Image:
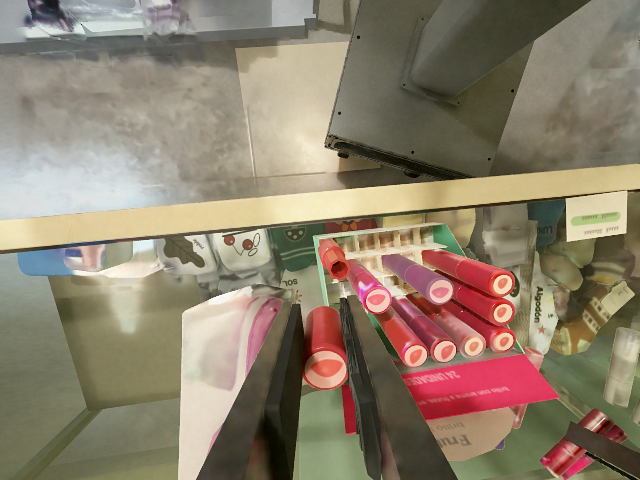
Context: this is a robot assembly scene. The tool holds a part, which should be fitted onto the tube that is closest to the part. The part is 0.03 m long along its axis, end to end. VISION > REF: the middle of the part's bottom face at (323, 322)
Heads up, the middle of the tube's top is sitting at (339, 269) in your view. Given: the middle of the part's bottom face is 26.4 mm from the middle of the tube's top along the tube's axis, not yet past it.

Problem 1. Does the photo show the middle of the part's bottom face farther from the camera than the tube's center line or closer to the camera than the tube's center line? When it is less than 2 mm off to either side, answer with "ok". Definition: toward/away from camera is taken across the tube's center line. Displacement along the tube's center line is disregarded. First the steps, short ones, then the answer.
Leading end at (323, 322), tube at (339, 269)
Gap along the axis ≈ 26.4 mm
Pushed straight on, it lands at (319, 299)
Its miss has a component of 21.8 px farther from the camera
Scale that way ≈ 1.67 px/mm
Offset = 21.8 / 1.67 = 13.1 mm
Final answer: farther
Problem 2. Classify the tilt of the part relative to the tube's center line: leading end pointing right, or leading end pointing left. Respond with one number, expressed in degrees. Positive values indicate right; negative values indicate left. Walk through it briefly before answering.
Leading end at (323, 322)
30 mm back along its center line: (325, 369)
If it were straight, that would be at (331, 368)
The difference has a component of 6.4 px left
At about 3.02 px/mm, that's 6.4 / 3.02 = 2.1 mm
Its back end leans asin(2.1 / 30) = 4° that way, so its leading end points right
Final answer: 4
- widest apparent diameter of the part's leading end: 37 px
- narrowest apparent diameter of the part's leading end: 34 px
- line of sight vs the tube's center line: 18°
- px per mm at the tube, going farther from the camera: 1.7
